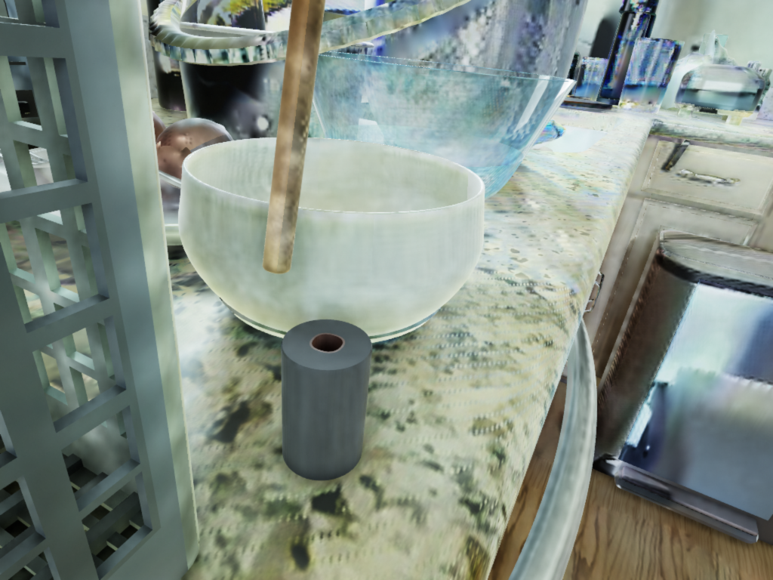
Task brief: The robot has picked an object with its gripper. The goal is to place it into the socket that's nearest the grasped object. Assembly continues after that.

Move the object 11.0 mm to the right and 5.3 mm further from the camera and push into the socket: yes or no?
No. Tilt the object's top 7° to the left and 10° nearer to the camera, pivoting on its leading end. Then make that move, and push it straight in.

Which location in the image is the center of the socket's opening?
(327, 342)

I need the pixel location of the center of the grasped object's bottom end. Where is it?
(276, 271)

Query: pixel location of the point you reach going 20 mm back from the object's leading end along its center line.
(288, 168)

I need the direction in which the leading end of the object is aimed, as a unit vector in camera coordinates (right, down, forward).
[-0.18, 0.94, 0.27]

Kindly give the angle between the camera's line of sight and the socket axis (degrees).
56

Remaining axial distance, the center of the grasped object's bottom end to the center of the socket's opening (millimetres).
20.7 mm

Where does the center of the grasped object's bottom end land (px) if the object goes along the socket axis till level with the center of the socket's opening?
(277, 356)

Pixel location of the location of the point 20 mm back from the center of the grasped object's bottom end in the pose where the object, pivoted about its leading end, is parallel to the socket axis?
(274, 169)

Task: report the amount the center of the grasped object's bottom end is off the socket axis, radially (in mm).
12.2
